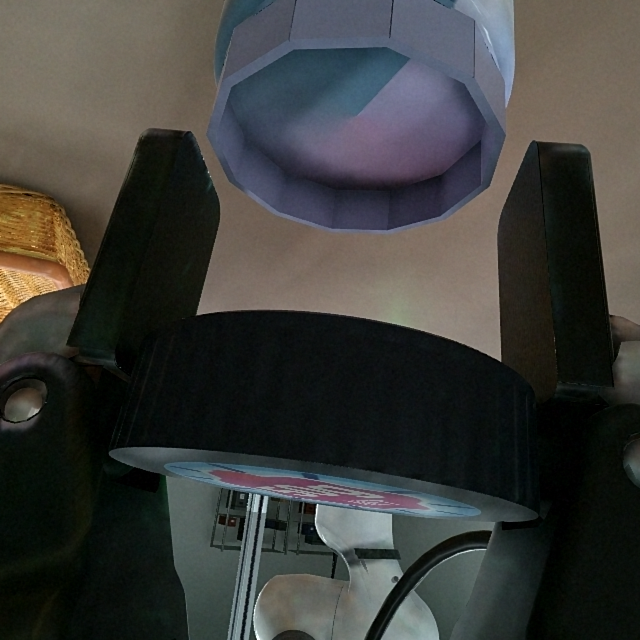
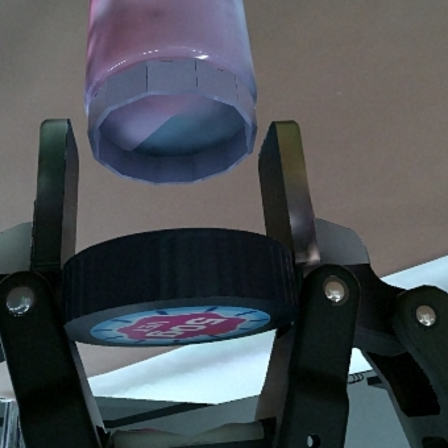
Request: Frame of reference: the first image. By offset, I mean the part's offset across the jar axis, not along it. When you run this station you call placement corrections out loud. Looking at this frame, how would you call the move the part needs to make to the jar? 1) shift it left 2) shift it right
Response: 1
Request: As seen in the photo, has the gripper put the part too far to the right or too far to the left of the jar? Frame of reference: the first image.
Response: It has put it too far to the right.
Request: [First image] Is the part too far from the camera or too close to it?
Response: Too far from the camera, by 2.8 mm.
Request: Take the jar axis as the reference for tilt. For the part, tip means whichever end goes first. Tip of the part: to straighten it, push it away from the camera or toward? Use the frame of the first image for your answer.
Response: Toward
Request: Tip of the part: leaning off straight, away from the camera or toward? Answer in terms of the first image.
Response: Away
